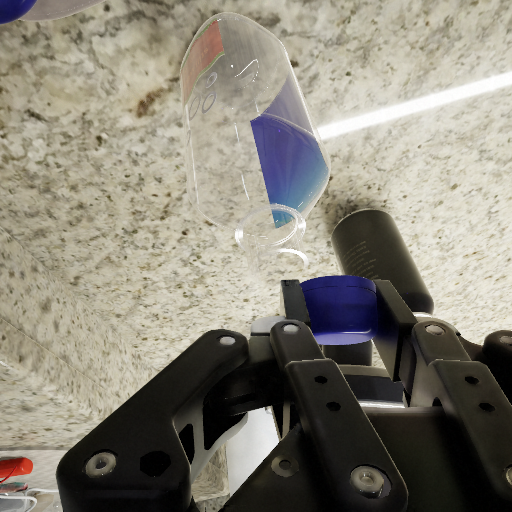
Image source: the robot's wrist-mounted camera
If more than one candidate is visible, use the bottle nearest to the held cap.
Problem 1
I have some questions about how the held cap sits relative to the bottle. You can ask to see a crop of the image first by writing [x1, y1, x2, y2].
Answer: [180, 130, 420, 370]
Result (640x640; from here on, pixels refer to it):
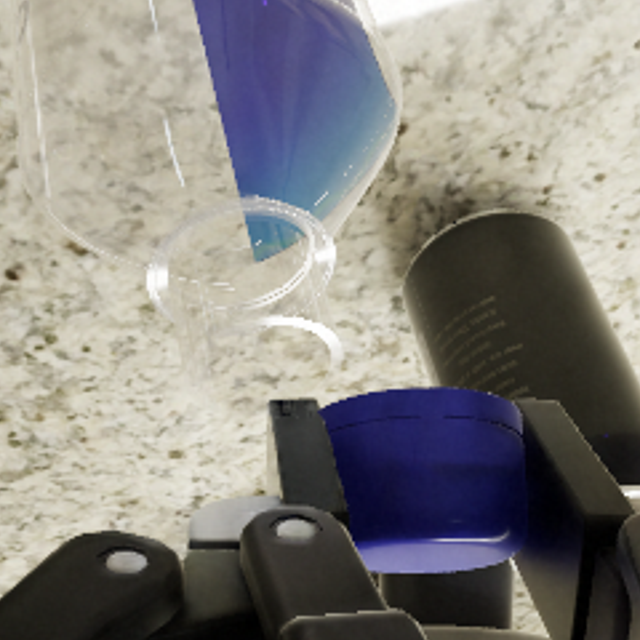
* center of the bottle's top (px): [263, 369]
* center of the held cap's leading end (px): [413, 419]
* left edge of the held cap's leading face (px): [309, 425]
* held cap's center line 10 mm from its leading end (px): [417, 488]
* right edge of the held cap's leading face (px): [520, 414]
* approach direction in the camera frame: [-0.14, -0.76, 0.63]
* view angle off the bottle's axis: 53°
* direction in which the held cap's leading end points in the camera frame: [0.01, -0.93, 0.37]
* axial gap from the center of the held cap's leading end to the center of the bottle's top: 17.6 mm
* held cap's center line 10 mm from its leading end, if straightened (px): [431, 478]
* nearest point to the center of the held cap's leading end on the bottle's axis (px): [285, 463]
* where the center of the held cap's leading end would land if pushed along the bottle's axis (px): [383, 326]
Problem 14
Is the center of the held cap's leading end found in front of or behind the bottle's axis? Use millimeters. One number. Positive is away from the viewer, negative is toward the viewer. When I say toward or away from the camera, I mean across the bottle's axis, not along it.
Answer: -2.6
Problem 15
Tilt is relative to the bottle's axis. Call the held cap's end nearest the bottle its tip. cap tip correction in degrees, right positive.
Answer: -12
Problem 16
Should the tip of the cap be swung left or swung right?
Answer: It should be swung left.
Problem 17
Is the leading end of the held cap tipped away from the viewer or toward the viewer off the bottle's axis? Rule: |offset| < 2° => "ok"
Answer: toward
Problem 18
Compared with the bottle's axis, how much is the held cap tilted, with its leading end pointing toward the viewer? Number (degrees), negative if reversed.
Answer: 16
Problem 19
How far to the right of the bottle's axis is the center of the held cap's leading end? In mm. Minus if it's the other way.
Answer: 19.5
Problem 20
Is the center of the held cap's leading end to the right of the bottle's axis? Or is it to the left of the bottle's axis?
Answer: right
